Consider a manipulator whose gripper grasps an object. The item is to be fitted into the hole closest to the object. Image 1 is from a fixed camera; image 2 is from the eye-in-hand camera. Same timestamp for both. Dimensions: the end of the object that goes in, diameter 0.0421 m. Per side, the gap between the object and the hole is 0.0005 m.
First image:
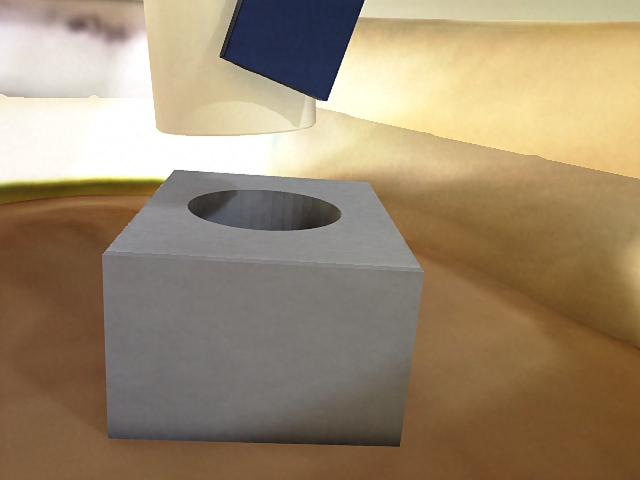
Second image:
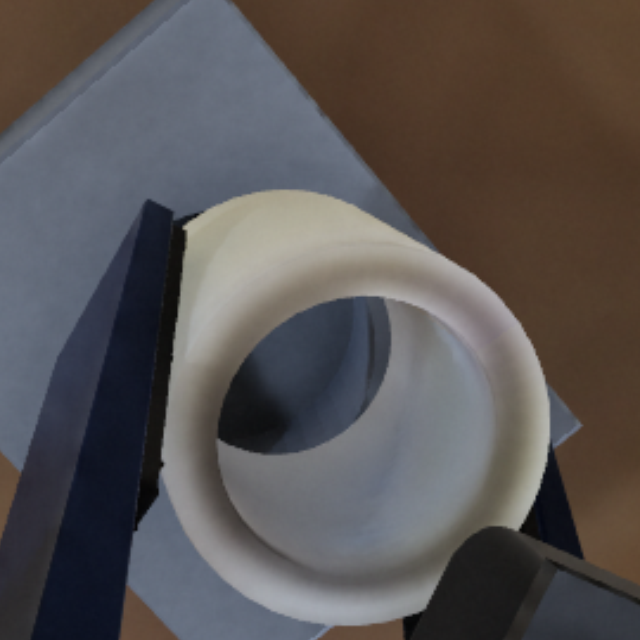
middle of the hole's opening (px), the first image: (265, 207)
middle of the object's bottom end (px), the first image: (237, 126)
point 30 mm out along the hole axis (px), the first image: (271, 99)
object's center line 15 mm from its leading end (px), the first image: (233, 68)
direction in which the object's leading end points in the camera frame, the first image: [0.02, 0.96, 0.29]
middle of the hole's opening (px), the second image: (230, 352)
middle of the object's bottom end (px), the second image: (280, 344)
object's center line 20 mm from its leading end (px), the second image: (310, 379)
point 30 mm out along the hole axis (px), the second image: (244, 412)
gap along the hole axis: 22.4 mm
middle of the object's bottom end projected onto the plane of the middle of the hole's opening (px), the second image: (266, 305)
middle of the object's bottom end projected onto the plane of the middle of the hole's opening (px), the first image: (234, 207)
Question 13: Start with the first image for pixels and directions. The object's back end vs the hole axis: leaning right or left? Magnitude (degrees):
6° left
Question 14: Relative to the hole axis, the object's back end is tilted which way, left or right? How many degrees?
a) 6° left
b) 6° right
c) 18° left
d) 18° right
a
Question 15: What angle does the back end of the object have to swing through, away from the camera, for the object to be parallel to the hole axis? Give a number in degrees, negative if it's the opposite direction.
-2
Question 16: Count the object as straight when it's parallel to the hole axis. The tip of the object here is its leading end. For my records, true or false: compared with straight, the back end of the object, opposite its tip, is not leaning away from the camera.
False
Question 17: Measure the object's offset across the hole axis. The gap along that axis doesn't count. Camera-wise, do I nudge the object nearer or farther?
farther
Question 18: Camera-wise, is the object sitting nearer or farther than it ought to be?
nearer
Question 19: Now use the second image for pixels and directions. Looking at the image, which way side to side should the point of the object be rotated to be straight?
Right
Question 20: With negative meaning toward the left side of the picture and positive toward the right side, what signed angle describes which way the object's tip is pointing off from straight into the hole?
-5°
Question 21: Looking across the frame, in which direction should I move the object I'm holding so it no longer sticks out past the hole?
To the left.
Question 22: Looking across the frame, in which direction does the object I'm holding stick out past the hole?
To the right.
